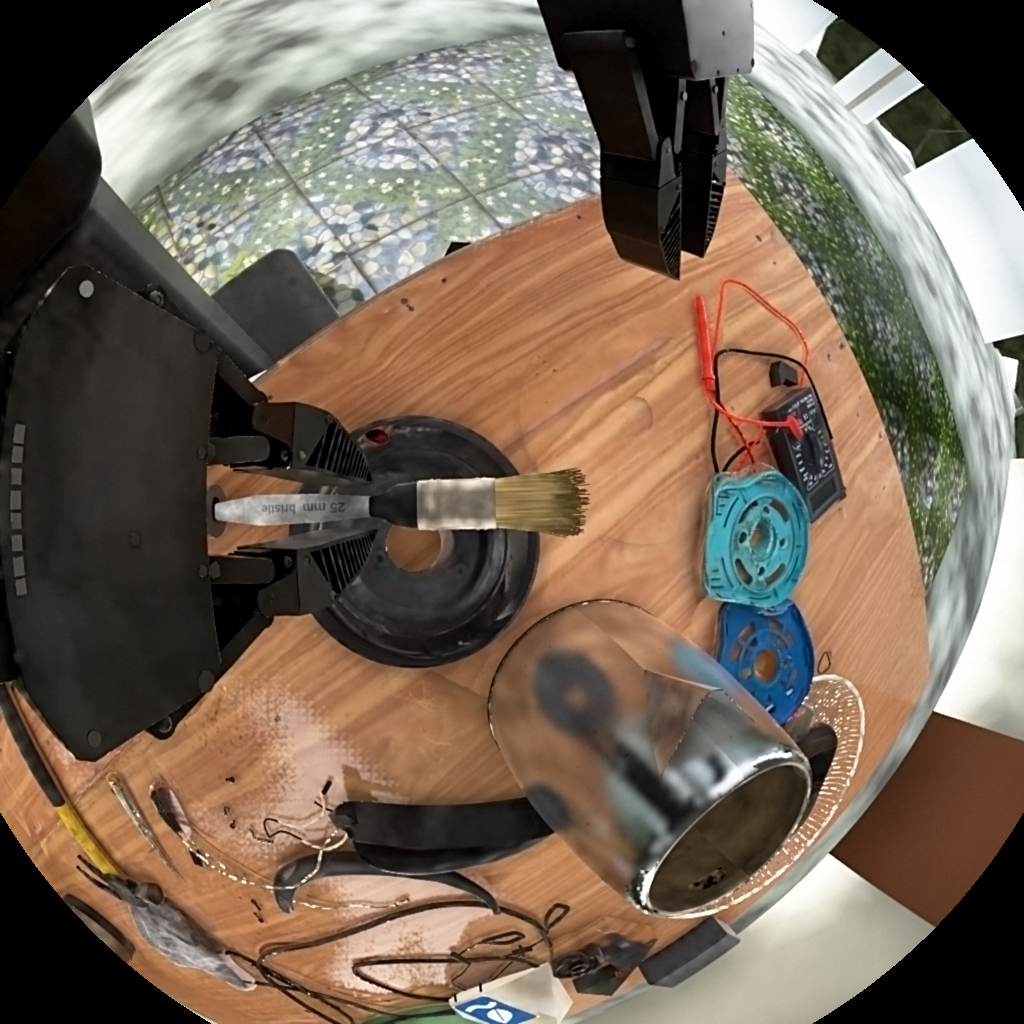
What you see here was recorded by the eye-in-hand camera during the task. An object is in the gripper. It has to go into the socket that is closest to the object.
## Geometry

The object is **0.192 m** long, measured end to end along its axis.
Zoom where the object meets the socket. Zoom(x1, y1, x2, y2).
zoom(180, 440, 300, 560)
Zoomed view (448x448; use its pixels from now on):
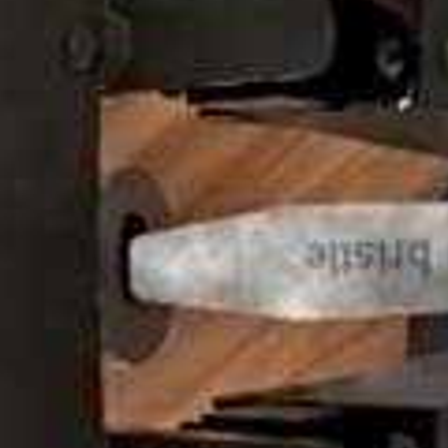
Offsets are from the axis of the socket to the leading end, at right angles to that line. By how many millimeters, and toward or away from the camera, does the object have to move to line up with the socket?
7 mm away from the camera.
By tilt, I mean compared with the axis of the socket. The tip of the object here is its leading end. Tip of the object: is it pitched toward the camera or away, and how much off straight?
Away, 13.6°
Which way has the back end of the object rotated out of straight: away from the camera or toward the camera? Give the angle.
Toward the camera, 13.6°
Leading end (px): (143,267)
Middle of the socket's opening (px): (134,265)
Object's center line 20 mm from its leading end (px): (242,264)
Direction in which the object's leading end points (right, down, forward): [-1.00, 0.02, 0.03]
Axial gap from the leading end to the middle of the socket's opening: 6 mm
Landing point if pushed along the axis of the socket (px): (112,268)
